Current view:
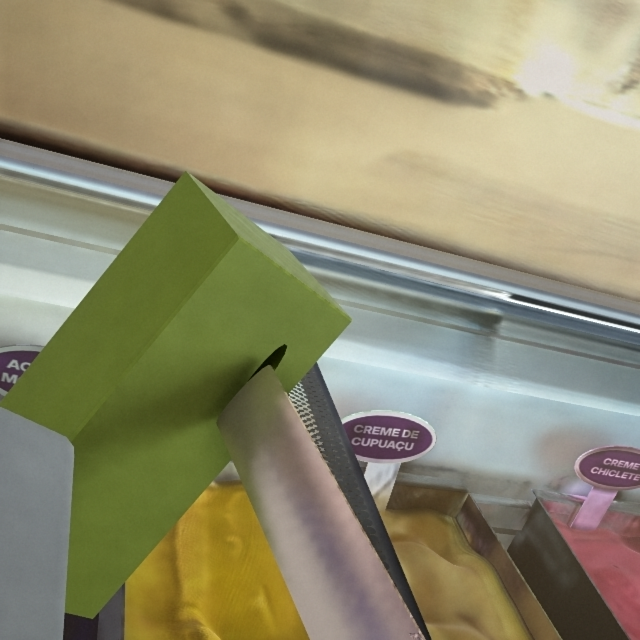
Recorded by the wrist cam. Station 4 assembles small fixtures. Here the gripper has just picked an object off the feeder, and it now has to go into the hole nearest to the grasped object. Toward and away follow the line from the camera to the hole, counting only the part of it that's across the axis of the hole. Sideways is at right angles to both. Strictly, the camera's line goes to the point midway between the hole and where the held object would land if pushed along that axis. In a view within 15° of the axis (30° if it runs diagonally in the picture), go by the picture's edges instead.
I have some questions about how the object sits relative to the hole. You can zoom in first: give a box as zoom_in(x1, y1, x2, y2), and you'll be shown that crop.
zoom_in(30, 260, 410, 640)
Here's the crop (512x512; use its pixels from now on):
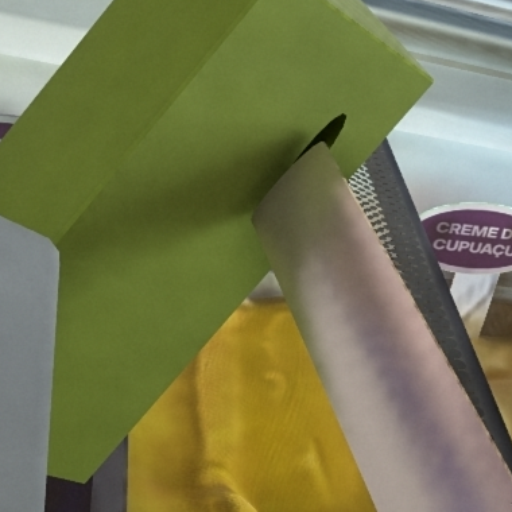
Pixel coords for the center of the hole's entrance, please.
(309, 158)
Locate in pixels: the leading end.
(287, 181)
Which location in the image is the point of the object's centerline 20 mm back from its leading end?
(337, 281)
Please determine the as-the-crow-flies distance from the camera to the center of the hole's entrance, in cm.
14.2 cm
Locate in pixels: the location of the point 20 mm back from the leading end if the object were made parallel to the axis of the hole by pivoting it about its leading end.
(336, 268)
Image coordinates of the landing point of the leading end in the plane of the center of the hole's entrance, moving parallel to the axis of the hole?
(282, 172)
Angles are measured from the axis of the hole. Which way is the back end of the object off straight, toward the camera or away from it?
Away from the camera, by 7°.
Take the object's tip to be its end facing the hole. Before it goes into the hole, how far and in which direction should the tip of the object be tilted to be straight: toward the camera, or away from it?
7° away from the camera
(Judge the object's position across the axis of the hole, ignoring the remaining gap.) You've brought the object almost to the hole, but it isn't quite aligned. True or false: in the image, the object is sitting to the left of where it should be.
True
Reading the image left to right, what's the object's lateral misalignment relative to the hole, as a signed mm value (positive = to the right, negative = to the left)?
-5 mm
